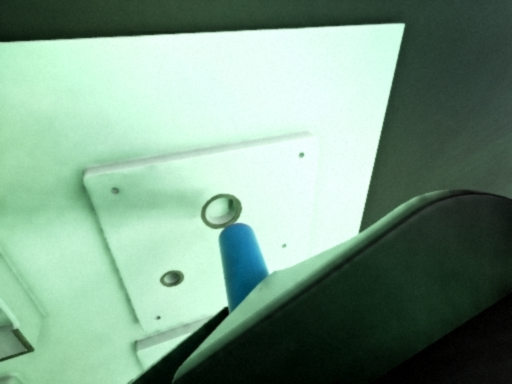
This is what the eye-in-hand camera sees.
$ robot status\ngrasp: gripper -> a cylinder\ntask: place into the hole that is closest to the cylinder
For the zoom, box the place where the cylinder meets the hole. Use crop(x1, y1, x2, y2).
crop(150, 150, 320, 320)
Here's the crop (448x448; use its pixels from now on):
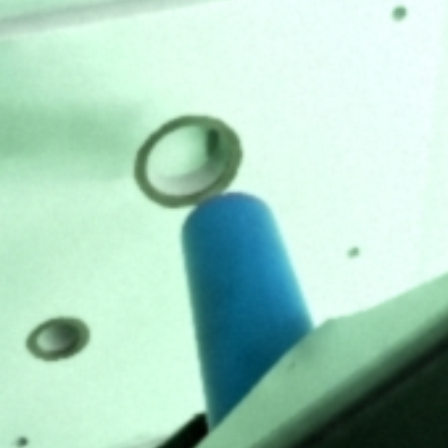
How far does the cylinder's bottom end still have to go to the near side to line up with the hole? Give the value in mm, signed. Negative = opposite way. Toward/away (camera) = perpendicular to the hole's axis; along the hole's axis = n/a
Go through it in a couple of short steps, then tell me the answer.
Leading end at (229, 232), hole at (189, 162)
Gap along the axis ≈ 28.1 mm
Pushed straight in, it lands at (185, 141)
Its miss has a component of 20.6 px to the near side
Scale that way ≈ 4.09 px/mm
Offset = 20.6 / 4.09 = 5.0 mm
=> -5.0
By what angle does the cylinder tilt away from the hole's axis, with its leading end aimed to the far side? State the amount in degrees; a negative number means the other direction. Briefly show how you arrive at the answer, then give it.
If it were straight, the cylinder would be seen about 44° from end-on
It's seen about 35° from end-on
Its back end leans 44 - 35 = 9° to the near side, so its leading end points to the far side
=> 9
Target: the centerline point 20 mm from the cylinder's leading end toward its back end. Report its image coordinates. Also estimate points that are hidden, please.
(249, 311)
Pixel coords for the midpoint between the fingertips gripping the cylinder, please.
(285, 389)
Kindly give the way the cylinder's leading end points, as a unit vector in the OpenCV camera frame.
[-0.20, -0.42, 0.89]
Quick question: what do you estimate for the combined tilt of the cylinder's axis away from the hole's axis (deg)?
11 degrees
